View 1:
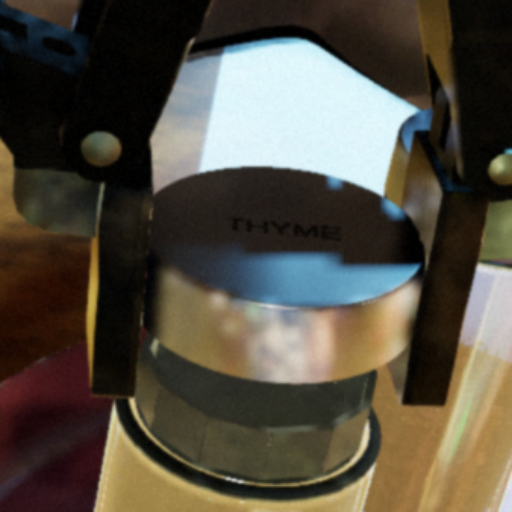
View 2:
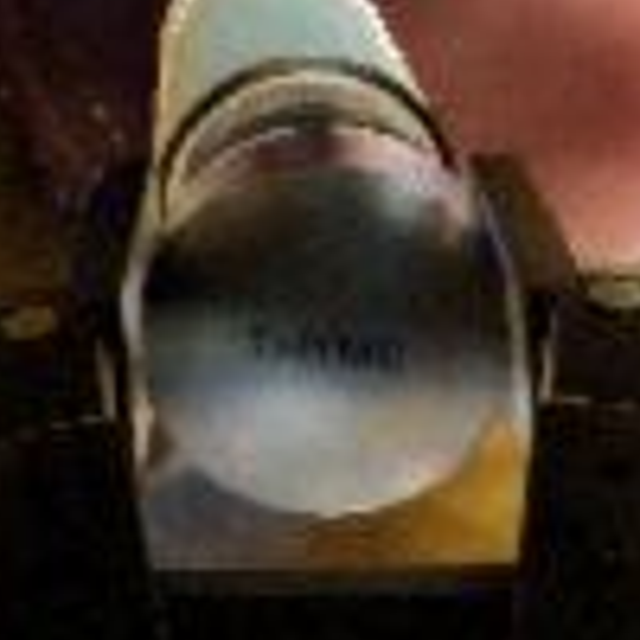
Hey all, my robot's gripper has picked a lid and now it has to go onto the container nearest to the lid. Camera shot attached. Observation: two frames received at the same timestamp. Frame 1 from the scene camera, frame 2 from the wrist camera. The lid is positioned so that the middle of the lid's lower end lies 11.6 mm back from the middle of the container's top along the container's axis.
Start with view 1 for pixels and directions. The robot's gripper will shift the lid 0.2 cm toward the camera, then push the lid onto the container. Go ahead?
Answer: No. That move goes the wrong way. Swing the lid's back end 5° right, pivoting on its leading end. Move the lid 0.2 cm away from the camera. Then guide it straight on.
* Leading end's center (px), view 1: (274, 303)
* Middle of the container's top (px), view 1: (260, 359)
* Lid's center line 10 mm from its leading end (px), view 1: (280, 246)
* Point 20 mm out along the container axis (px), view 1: (285, 251)
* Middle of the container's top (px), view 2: (313, 237)
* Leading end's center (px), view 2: (322, 292)
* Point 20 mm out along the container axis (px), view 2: (332, 316)
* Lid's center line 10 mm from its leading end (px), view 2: (324, 335)
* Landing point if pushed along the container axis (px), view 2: (312, 248)
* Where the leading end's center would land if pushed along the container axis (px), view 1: (259, 365)

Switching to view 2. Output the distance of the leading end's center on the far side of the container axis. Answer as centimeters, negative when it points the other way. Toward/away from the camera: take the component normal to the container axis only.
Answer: +0.1

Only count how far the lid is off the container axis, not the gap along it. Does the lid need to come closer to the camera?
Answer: Yes.
